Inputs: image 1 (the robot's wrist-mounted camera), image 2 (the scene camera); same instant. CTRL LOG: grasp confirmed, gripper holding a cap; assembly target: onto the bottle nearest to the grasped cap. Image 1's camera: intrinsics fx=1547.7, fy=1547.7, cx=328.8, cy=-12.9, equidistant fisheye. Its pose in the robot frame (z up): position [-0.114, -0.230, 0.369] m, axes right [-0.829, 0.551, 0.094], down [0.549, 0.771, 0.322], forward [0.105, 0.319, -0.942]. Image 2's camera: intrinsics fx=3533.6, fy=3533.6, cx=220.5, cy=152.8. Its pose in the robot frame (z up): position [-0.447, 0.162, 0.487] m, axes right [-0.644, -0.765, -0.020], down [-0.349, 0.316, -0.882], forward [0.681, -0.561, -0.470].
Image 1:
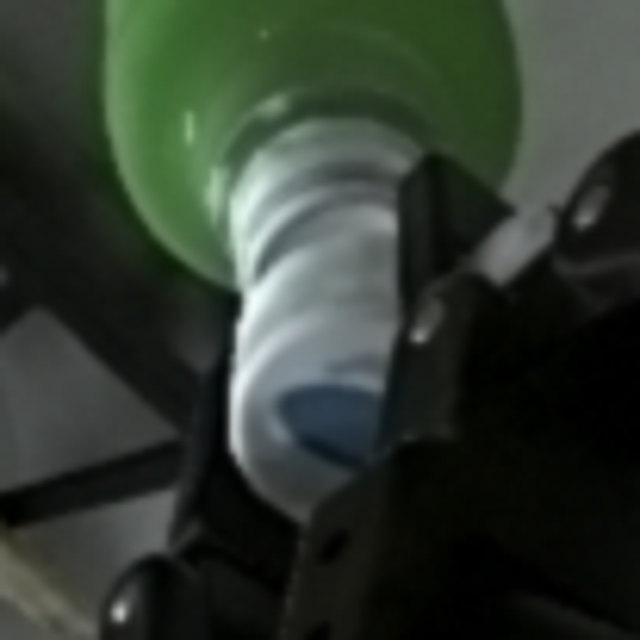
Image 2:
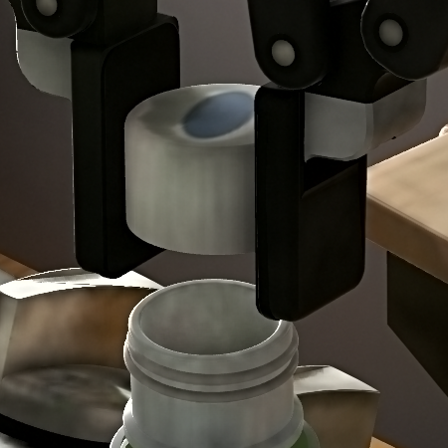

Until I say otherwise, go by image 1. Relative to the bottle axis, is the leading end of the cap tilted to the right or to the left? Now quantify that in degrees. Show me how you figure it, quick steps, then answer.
Leading end at (370, 347)
10 mm back along its center line: (370, 396)
If it were straight, that would be at (381, 396)
The difference has a component of 10.3 px to the left
At about 9.38 px/mm, that's 10.3 / 9.38 = 1.1 mm
Its rear end leans asin(1.1 / 10) = 6° that way, so its leading end points to the right
Answer: Right, 6°
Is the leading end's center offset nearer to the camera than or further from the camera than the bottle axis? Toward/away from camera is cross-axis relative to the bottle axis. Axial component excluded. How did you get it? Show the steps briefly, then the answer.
Image 1: leading end at (370, 347), bottle at (351, 287)
Image 2: leading end at (223, 217), bottle at (210, 317)
Let g be the gap along the axis, d the offset away from image 1's camera, and s the offset to the right in image 1
s ≈ 0.6 mm
In image 1 it looks 7.1 mm out along the axis: 0.51 g + 0.86 d = 7.1
In image 2 it looks 15.5 mm out along the axis: 0.86 g - 0.15 d - 0.49 s = 15.5
Solving: g = 17.9 mm, d = -2.4 mm
Answer: Nearer
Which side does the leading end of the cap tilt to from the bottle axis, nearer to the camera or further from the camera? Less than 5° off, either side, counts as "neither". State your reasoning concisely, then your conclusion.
If it were straight, the cap would be seen about 33° from end-on
It's seen about 32° from end-on
Its rear end leans 33 - 32 = 1° nearer to the camera, so its leading end points further from the camera
Answer: neither
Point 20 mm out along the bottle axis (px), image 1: (371, 375)
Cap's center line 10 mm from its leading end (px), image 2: (221, 157)
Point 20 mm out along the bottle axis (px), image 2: (207, 206)
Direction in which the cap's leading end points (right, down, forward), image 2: [0.03, 0.93, 0.37]
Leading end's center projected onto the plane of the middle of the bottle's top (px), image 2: (225, 317)
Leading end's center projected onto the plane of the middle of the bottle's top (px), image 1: (353, 270)
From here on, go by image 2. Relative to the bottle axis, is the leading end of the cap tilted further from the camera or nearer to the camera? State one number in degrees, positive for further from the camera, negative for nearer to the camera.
-7
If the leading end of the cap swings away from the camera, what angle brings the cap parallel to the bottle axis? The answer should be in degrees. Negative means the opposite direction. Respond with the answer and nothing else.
7
